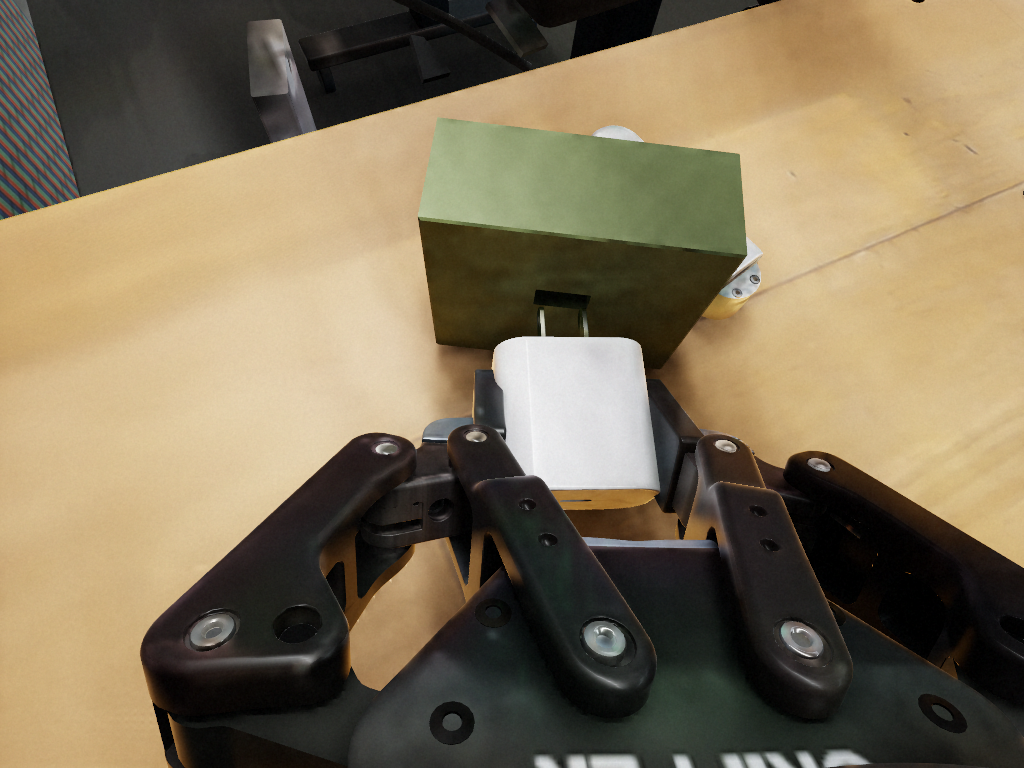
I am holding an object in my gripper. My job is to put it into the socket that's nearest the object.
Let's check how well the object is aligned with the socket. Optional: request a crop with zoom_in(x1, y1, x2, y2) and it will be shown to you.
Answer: zoom_in(430, 250, 660, 480)
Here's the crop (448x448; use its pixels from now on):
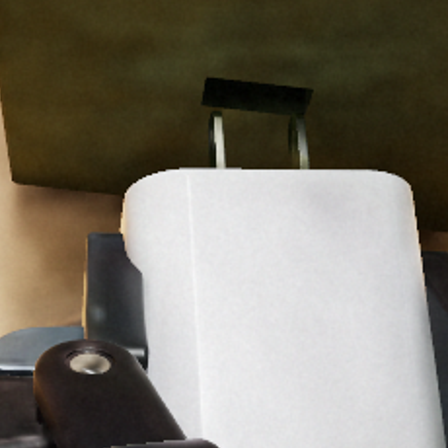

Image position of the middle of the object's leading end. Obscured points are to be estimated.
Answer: [255, 116]

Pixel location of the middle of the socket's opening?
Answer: [256, 97]

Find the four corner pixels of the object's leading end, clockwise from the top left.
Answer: [212, 106], [303, 107], [296, 126], [207, 125]

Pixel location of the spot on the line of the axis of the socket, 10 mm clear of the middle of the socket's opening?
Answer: [252, 155]

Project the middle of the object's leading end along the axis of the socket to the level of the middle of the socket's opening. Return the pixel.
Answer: [255, 108]

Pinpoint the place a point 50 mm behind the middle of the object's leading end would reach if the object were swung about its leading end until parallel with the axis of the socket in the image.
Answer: [232, 430]

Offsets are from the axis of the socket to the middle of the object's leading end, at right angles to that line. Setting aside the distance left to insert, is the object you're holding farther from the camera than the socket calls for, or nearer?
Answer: Farther

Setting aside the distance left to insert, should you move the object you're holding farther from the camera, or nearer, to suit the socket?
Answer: Nearer

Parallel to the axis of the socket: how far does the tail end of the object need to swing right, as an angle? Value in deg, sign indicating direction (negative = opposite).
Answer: -7
